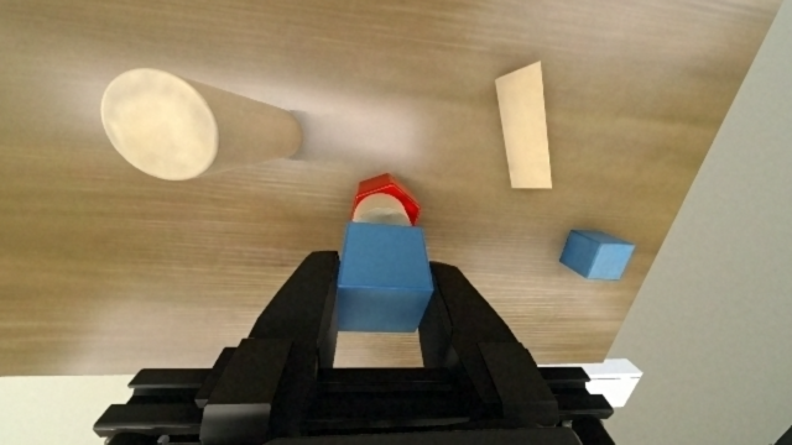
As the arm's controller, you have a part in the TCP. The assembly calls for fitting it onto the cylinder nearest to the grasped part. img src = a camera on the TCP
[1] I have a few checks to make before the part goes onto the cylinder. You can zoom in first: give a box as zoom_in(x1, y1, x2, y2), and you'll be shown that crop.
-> zoom_in(300, 180, 460, 340)
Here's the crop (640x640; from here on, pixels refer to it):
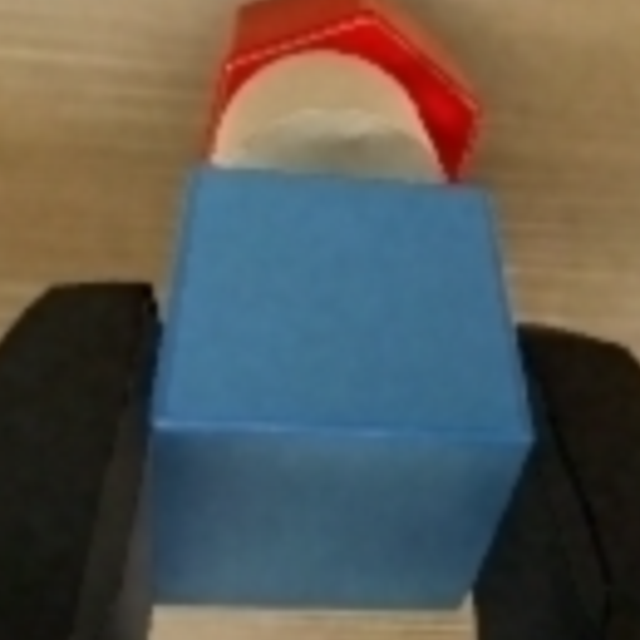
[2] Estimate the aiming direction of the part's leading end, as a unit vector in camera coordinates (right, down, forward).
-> [-0.05, -0.65, 0.76]
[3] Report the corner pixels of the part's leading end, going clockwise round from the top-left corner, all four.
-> (190, 160), (491, 184), (438, 365), (185, 351)
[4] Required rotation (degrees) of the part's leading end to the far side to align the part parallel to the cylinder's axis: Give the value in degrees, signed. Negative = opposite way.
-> 21
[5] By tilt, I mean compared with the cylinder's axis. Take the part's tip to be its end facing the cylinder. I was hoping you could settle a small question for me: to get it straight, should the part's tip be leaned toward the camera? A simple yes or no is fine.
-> No
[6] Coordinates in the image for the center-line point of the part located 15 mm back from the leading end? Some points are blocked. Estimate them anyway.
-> (328, 394)
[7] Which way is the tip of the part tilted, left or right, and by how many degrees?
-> Right, 5 degrees
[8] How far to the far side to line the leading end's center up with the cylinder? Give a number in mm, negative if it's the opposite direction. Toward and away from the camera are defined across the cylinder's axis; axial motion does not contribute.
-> 0
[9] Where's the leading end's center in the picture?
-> (327, 273)
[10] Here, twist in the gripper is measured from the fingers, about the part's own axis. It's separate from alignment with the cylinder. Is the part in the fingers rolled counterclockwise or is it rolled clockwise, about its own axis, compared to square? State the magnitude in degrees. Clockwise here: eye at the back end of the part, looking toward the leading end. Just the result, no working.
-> 1° clockwise
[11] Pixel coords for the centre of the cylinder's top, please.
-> (331, 234)
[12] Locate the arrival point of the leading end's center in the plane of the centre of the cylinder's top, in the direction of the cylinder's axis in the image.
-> (323, 236)
